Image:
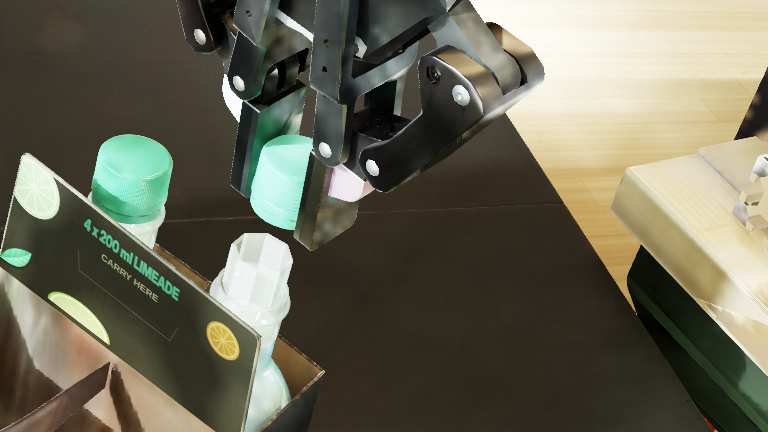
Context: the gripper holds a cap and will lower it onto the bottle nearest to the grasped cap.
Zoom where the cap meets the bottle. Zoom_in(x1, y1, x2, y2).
zoom_in(180, 100, 350, 270)
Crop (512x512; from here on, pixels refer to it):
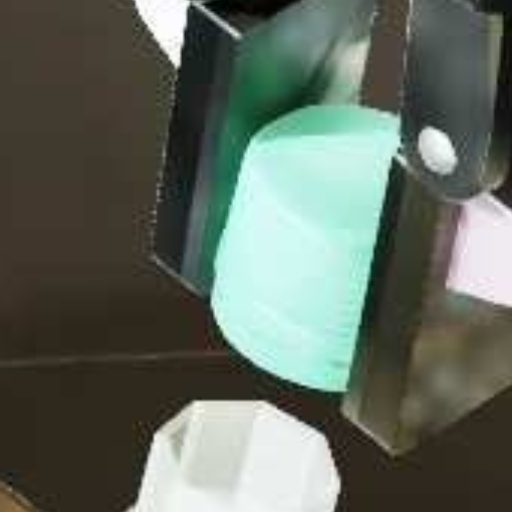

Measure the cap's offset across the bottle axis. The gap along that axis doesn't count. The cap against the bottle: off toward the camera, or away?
away

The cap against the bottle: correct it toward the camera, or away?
toward the camera

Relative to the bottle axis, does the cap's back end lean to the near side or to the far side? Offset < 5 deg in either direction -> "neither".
neither

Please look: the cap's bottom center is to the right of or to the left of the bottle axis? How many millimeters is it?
4.1 mm right

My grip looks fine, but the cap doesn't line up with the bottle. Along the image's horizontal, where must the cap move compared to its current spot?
To the left of it.

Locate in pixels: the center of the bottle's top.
(247, 459)

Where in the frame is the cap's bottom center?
(325, 318)

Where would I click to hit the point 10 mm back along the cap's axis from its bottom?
(344, 244)

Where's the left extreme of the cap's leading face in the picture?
(213, 289)

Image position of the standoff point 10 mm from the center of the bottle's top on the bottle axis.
(266, 388)

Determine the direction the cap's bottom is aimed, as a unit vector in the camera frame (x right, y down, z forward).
[-0.23, 0.77, 0.59]

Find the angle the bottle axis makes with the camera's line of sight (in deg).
51

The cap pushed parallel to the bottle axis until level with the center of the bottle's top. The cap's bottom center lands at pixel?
(295, 429)
